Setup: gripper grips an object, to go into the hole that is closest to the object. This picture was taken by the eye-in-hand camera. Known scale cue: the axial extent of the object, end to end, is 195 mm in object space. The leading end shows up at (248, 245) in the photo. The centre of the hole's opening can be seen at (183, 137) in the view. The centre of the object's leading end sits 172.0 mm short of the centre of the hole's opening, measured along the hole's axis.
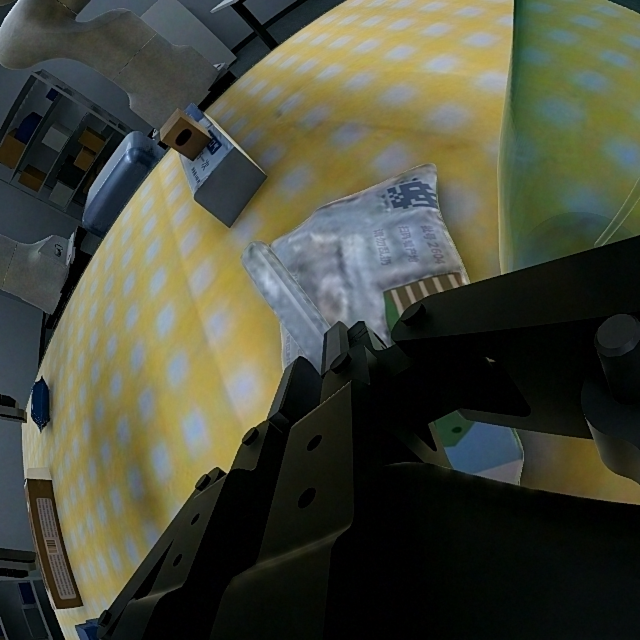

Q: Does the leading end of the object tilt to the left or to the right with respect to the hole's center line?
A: Left
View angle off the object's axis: 54°
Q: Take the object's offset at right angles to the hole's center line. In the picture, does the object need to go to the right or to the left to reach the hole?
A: It needs to go to the left.
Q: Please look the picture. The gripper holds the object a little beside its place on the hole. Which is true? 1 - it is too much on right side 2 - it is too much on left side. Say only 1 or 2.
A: 1
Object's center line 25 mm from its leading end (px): (276, 287)
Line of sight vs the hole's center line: 18°
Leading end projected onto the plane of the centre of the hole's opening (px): (195, 132)
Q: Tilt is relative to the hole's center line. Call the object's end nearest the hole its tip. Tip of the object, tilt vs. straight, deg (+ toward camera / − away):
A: 12°
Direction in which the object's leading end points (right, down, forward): [-0.55, -0.77, 0.31]
